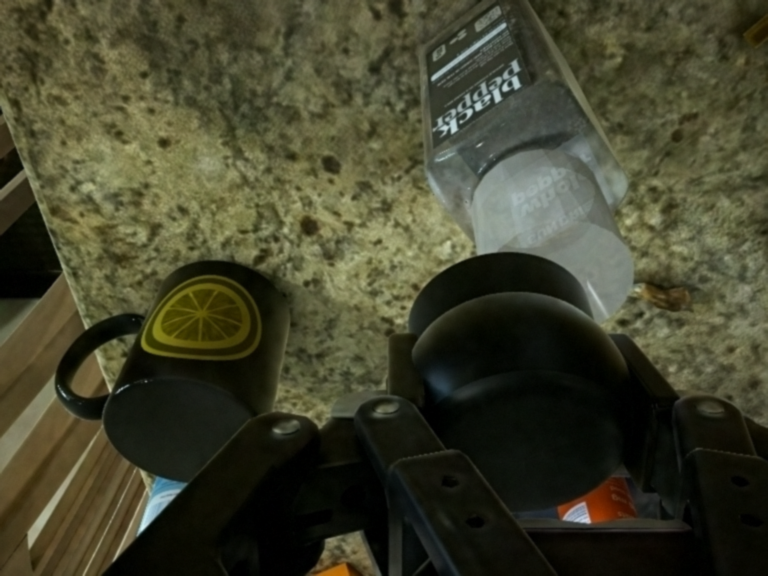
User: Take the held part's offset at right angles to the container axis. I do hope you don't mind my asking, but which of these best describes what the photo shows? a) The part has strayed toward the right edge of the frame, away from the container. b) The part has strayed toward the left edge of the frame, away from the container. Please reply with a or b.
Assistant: b
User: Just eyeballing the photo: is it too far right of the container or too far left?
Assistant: It's too far left.
